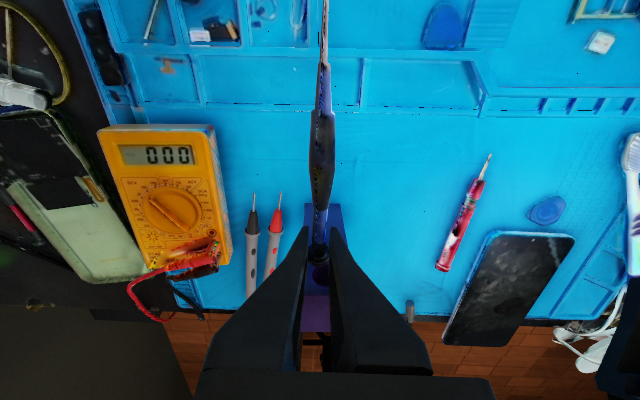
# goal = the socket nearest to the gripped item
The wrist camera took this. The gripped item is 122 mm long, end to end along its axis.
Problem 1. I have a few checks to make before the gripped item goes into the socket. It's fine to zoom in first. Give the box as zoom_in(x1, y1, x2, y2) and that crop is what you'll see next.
zoom_in(250, 150, 400, 300)
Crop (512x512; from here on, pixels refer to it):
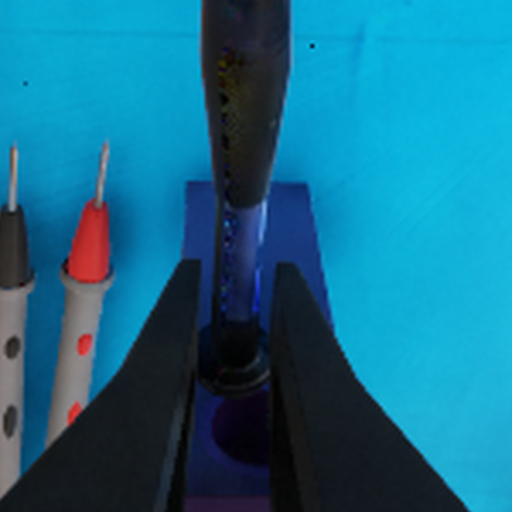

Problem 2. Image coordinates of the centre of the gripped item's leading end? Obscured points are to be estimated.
(232, 366)

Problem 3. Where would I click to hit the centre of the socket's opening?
(260, 426)

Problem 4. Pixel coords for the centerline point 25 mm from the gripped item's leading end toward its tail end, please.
(236, 260)

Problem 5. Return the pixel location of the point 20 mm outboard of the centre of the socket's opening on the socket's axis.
(265, 333)

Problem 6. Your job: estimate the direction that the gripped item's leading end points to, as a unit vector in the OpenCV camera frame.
[-0.03, 0.76, 0.65]

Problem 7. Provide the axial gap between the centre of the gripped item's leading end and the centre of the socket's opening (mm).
11.4

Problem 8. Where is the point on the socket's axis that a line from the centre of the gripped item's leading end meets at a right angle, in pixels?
(263, 374)

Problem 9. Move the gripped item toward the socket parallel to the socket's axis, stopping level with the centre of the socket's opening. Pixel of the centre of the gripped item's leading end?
(231, 417)

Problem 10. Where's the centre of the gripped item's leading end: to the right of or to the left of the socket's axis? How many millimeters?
5.0 mm left

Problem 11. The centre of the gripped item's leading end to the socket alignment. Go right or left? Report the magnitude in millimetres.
5.0 mm right

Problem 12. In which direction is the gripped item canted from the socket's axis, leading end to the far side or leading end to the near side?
far side

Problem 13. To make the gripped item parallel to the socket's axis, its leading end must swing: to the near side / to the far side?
near side

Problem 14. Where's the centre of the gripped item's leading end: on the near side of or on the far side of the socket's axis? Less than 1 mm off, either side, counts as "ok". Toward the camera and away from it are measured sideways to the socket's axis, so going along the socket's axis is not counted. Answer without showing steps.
far side

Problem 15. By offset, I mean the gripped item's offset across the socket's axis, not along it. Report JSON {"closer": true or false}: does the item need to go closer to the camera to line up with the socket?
{"closer": true}

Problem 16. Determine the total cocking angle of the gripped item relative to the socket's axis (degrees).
11
